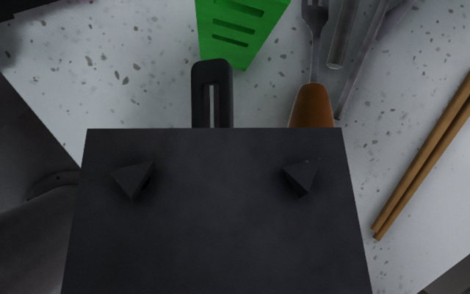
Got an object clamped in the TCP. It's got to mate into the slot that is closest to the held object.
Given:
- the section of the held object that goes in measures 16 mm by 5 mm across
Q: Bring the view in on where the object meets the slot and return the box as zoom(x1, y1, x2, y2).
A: zoom(120, 0, 310, 190)
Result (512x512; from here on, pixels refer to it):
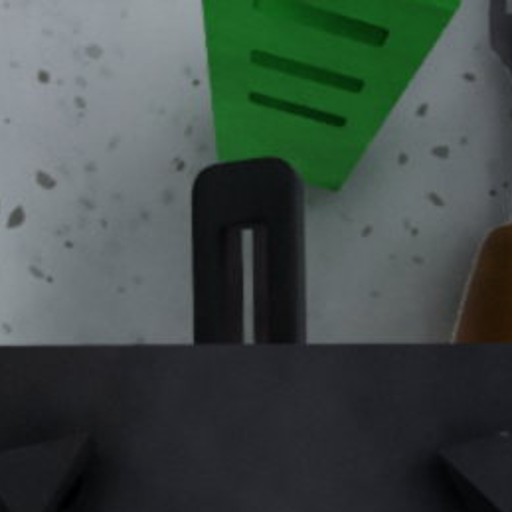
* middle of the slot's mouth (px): (307,72)
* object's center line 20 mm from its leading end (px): (249,304)
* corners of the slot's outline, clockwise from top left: (250,47), (365,81), (359,94), (250,63)
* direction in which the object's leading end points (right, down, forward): [-0.02, -1.00, 0.00]
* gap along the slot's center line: 15.4 mm
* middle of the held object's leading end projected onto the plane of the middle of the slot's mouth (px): (272,55)
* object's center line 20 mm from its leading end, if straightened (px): (214,301)
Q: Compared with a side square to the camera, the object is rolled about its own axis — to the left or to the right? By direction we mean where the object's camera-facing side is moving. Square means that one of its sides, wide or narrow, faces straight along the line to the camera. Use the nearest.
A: left
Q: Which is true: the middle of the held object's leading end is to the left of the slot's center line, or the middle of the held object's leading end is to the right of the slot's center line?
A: left
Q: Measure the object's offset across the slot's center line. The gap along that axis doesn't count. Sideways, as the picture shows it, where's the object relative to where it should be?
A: Too far left
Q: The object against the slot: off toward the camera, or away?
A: toward the camera
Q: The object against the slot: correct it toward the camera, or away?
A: away
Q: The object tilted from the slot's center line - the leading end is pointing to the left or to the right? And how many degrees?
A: left, 14°
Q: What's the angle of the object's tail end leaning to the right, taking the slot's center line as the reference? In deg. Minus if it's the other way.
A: 14
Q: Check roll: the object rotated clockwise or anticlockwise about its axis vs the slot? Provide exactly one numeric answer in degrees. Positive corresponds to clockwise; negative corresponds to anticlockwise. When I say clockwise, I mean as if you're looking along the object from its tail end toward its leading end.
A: -26
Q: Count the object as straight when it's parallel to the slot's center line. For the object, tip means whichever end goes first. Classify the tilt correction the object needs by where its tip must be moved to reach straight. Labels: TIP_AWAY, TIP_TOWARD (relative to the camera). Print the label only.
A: TIP_TOWARD
